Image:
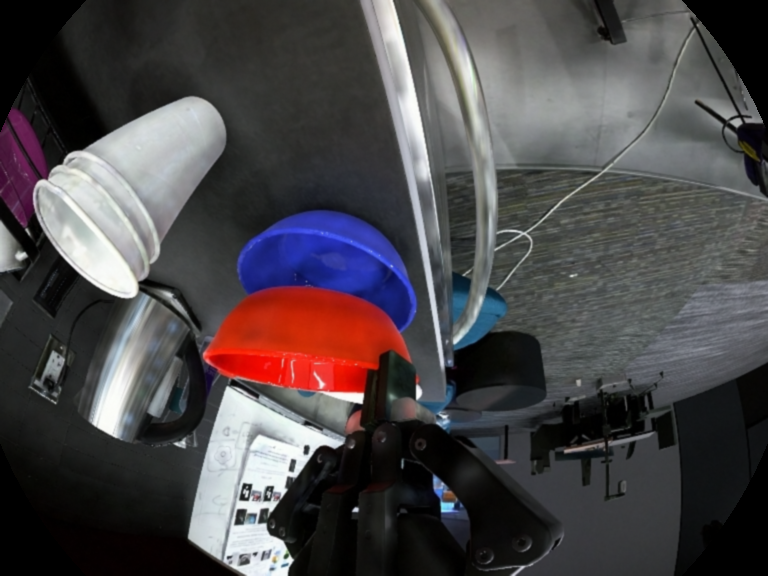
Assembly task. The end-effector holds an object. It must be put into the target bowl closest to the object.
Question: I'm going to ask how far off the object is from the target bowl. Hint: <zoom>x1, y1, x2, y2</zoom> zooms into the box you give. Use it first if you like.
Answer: <zoom>180, 150, 470, 440</zoom>
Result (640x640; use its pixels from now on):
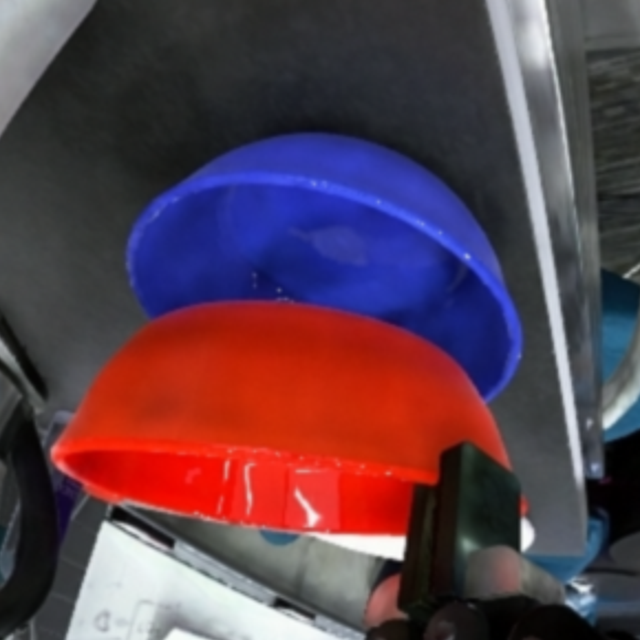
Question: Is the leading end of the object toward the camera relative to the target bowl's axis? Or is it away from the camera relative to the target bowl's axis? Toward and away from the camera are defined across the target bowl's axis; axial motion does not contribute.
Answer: Toward
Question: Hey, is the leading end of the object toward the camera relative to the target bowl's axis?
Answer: Yes
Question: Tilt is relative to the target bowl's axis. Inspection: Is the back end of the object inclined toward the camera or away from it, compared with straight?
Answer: The back end is inclined 7° away from the camera.
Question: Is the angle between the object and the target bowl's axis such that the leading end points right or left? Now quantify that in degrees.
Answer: Left, 10°
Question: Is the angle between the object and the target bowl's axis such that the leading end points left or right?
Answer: Left
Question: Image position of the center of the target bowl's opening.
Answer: (313, 332)
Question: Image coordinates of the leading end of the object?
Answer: (300, 369)
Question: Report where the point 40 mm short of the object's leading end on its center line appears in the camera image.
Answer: (287, 494)
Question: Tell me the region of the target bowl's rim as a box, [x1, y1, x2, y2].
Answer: [133, 184, 509, 424]
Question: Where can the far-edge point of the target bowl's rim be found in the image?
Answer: (290, 408)
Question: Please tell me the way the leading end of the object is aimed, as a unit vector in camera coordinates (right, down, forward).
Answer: [0.02, -0.89, 0.45]
